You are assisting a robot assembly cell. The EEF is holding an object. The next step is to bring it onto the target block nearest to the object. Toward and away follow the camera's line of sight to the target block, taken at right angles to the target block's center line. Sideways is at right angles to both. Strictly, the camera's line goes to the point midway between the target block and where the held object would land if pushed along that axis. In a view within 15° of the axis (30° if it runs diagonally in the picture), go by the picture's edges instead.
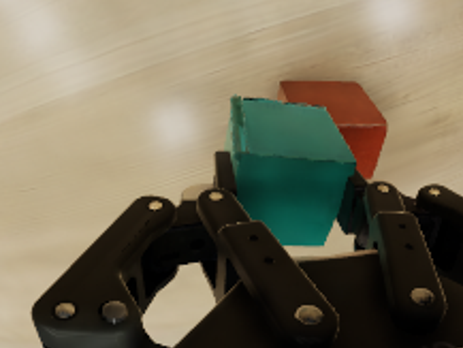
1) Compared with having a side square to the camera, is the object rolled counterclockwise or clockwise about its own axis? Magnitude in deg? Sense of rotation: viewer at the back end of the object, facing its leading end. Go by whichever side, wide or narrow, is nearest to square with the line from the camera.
26° clockwise
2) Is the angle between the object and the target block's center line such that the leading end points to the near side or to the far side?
far side
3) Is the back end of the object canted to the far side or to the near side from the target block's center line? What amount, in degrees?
4° to the near side
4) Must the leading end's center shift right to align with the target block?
yes
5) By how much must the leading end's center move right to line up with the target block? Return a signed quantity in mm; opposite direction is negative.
27
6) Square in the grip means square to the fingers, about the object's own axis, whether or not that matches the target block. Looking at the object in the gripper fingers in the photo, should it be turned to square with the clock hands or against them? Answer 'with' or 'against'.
against
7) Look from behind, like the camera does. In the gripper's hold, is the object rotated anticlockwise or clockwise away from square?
It's rotated clockwise by 6 degrees.
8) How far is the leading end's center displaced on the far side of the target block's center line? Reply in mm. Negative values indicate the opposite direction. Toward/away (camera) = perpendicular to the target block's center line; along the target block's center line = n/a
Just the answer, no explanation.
-31
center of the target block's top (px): [335, 165]
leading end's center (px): [270, 142]
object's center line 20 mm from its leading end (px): [277, 166]
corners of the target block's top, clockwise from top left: [296, 124], [390, 124], [366, 197], [282, 201]
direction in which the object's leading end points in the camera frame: [-0.02, -0.42, 0.91]
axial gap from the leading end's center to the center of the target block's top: 3 mm
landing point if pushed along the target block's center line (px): [269, 139]
